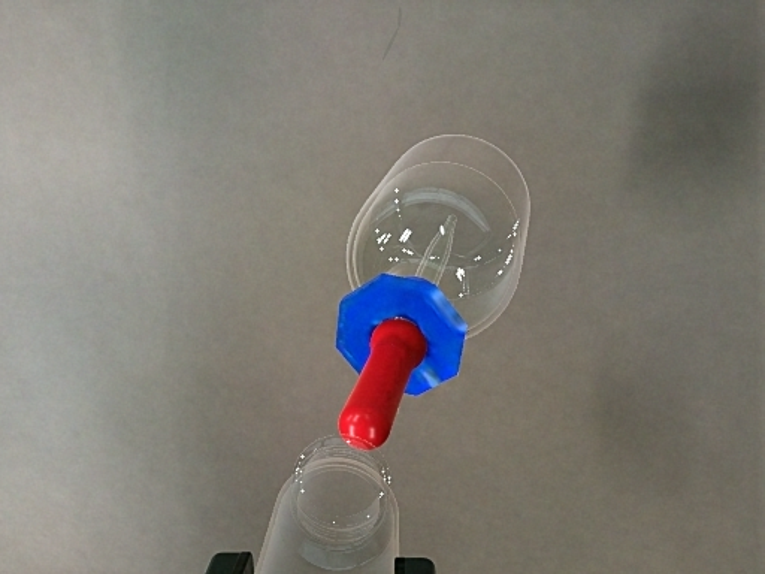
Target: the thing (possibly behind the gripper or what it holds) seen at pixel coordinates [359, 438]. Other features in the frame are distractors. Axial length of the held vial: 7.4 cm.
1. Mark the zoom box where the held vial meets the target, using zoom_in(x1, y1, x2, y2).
zoom_in(260, 354, 480, 574)
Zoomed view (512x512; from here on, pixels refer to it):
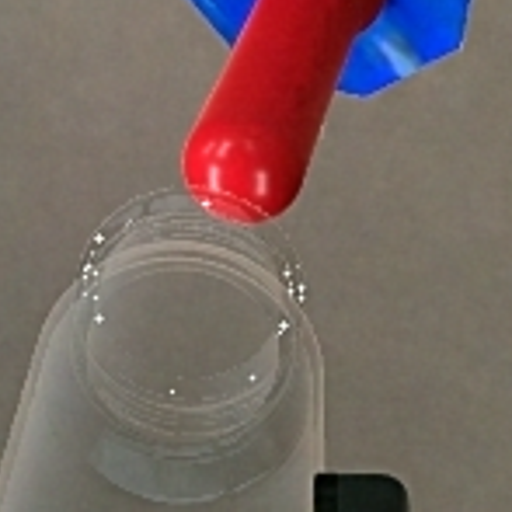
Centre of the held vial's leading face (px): (190, 291)
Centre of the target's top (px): (231, 195)
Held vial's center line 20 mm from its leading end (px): (177, 386)
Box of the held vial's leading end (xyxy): [75, 182, 306, 397]
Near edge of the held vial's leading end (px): (229, 189)
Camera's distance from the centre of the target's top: 20.6 cm
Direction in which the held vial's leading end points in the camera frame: [0.02, -0.21, 0.98]
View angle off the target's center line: 41°
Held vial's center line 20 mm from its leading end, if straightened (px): (130, 433)
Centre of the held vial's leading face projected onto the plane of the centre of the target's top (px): (207, 253)

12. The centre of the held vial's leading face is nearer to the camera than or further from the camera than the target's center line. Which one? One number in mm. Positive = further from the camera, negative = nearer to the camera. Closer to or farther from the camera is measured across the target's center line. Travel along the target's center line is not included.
+8.5

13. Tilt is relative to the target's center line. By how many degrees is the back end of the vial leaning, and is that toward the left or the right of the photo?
6°, toward the right.

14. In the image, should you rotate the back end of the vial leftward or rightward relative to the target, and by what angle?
Leftward, 6°

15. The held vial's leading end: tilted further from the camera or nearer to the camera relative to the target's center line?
Further
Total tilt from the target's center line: 21°
